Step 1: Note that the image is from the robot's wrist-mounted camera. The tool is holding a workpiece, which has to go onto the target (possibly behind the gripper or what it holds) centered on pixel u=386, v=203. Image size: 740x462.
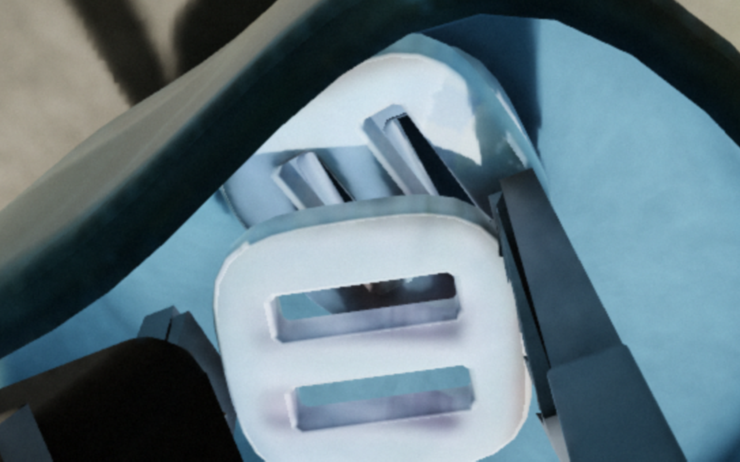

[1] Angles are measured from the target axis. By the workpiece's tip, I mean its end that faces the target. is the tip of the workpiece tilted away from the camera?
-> yes

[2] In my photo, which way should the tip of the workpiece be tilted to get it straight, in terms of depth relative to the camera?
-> Toward the camera

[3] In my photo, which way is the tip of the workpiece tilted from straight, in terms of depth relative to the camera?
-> Away from the camera

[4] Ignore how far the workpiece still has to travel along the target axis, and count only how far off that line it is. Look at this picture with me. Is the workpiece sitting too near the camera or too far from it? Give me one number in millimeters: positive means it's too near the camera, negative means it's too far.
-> -17.1 mm

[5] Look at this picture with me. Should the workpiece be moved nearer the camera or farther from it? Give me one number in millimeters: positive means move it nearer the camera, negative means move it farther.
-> +17.1 mm
